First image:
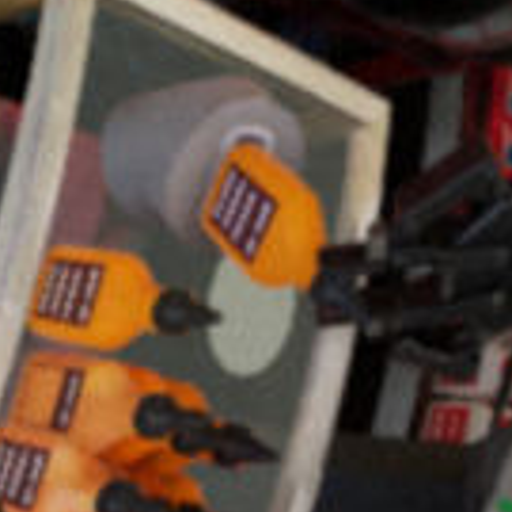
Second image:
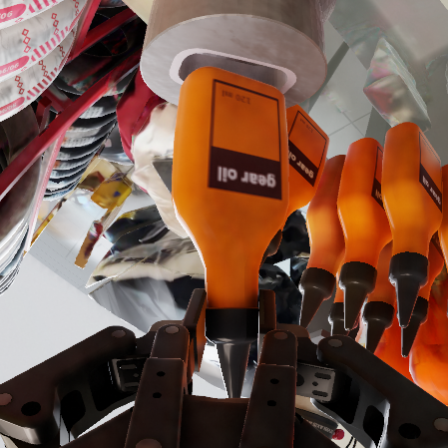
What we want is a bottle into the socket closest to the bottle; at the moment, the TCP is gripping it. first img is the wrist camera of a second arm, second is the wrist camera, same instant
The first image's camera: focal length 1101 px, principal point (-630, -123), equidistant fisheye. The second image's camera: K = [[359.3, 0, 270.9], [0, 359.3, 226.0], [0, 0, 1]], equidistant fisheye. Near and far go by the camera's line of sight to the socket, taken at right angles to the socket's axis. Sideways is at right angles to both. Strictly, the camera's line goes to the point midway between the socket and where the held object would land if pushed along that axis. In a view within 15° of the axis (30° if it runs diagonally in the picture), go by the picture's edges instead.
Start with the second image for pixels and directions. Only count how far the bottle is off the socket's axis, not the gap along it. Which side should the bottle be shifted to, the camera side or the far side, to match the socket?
The camera side, 6 mm.
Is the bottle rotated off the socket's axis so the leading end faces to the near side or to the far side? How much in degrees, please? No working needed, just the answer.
4.8° to the far side
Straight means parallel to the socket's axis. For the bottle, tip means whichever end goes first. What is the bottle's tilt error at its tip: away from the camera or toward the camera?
The tip is off by 4.8° away from the camera.
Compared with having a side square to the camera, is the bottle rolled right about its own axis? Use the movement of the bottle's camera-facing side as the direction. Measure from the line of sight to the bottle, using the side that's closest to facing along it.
Yes
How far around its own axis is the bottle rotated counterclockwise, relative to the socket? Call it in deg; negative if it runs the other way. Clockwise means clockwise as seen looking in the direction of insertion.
-7.5
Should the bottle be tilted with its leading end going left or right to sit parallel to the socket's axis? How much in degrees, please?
0.6° right
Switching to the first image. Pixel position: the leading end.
(231, 186)
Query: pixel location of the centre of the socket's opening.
(237, 179)
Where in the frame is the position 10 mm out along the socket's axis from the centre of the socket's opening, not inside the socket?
(243, 187)
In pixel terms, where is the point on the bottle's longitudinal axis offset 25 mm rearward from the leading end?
(250, 204)
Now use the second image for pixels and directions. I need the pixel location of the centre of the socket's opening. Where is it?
(233, 76)
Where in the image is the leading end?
(233, 88)
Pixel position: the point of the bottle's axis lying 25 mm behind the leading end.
(232, 127)
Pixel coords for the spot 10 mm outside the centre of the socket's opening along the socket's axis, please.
(232, 91)
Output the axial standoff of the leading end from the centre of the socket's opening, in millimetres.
4
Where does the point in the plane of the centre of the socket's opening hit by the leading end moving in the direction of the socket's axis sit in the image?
(233, 82)
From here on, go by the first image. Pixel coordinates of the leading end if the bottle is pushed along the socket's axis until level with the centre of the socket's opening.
(228, 183)
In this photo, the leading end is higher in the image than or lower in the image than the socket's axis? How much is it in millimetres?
5 mm lower
